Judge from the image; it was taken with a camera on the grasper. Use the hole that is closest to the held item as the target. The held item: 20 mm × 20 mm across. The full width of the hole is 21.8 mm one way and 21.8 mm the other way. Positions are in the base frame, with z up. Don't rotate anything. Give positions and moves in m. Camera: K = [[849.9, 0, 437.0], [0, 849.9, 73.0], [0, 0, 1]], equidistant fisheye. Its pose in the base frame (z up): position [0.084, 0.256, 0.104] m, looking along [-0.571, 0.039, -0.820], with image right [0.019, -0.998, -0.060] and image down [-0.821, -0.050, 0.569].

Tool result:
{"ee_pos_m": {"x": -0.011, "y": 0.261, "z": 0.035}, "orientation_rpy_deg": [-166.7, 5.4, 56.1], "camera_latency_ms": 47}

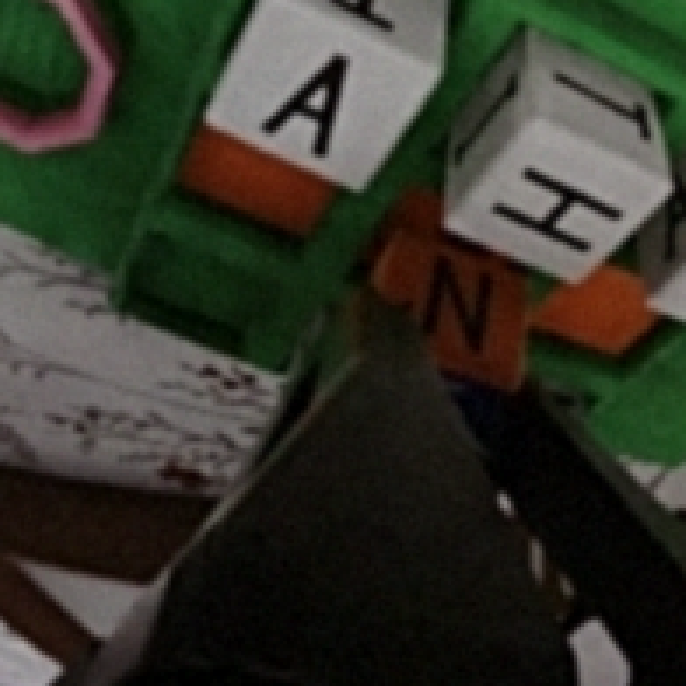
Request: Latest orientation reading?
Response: [-166.7, 5.4, 56.1]

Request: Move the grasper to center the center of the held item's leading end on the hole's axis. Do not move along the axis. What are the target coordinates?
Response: {"x": -0.011, "y": 0.261, "z": 0.035}
